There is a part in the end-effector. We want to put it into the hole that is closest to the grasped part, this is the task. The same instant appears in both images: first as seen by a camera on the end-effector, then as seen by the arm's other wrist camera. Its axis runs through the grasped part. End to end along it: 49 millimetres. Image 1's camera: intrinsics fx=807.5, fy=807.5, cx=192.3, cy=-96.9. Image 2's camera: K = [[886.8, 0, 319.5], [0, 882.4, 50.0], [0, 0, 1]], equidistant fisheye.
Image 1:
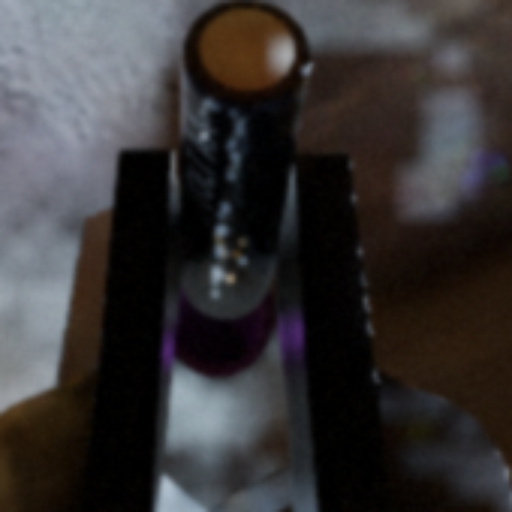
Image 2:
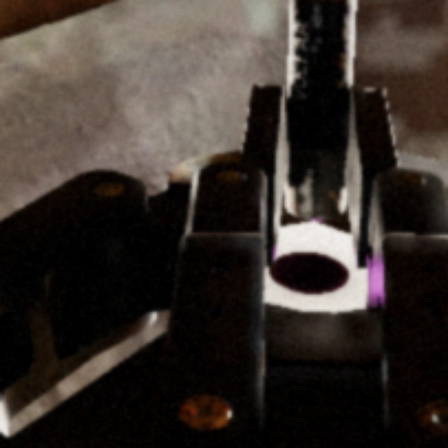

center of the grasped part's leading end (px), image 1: x=224, y=272
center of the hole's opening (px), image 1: x=215, y=309
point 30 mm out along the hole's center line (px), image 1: x=235, y=211
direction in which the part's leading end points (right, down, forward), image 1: [-0.05, 0.75, 0.66]
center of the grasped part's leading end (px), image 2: x=314, y=211
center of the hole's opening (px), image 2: x=309, y=272
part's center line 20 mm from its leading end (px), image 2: x=321, y=127
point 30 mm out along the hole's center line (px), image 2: x=320, y=152
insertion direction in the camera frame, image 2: [-0.09, 0.96, 0.28]
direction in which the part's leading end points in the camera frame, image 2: [-0.07, 0.95, 0.29]
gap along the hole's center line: 16.5 mm
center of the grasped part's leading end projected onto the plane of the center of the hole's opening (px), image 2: x=308, y=276
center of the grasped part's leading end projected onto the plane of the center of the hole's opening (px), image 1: x=214, y=321

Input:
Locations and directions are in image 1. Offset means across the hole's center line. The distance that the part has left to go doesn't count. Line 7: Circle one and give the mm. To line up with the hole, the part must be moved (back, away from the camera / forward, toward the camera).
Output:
Back, away from the camera, 1.8 mm

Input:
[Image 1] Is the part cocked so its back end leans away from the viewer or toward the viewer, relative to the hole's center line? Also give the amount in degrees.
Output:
1.1° toward
